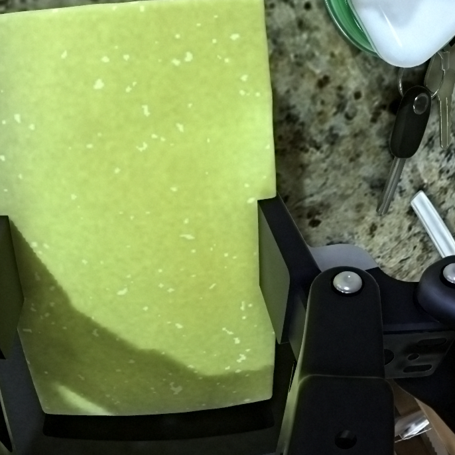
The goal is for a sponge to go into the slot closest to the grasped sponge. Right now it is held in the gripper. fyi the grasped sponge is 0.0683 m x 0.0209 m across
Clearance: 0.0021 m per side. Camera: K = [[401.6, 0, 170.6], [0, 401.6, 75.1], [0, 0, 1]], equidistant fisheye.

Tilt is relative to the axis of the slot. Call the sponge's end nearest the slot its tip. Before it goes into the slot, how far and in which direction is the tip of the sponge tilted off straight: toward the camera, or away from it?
12° toward the camera
